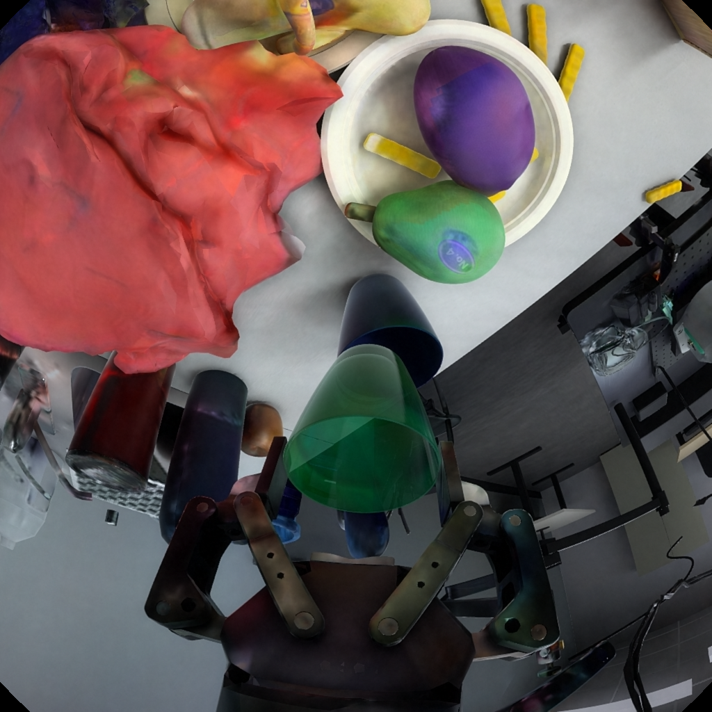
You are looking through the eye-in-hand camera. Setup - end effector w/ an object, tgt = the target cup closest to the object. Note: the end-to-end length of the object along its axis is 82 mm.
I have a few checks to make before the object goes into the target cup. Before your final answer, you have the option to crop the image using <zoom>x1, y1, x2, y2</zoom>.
<zoom>200, 240, 500, 540</zoom>
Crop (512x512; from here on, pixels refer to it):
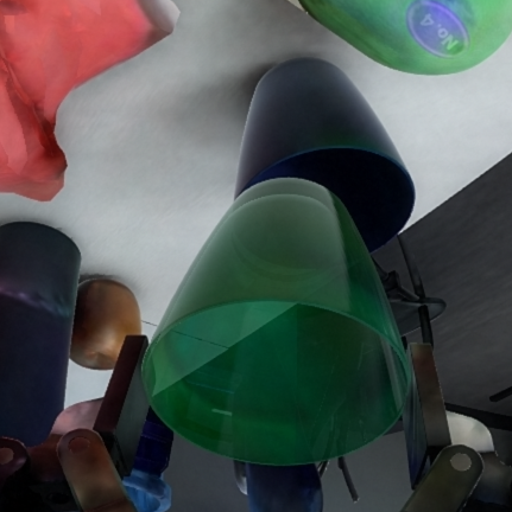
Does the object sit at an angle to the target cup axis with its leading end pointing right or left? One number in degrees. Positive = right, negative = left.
5
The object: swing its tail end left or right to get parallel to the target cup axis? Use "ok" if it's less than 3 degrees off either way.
Right
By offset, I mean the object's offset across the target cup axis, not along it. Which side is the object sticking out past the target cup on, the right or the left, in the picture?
left
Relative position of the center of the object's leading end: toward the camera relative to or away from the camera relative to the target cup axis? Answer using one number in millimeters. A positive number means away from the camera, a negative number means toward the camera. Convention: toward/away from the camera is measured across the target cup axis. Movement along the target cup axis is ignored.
-7
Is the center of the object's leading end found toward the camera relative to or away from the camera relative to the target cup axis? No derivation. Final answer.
Toward
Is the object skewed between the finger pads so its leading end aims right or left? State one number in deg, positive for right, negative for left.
-1
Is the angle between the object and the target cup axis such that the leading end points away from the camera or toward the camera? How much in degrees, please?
Away, 17 degrees
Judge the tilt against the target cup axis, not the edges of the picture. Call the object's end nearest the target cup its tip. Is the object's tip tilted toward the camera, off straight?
No.
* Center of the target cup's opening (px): (325, 213)
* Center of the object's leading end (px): (288, 231)
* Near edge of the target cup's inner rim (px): (317, 149)
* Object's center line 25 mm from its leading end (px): (286, 271)
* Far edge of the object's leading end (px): (295, 279)
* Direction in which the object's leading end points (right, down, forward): [0.06, -0.54, 0.84]
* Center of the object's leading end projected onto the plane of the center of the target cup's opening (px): (285, 208)
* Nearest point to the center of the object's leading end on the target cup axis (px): (329, 236)
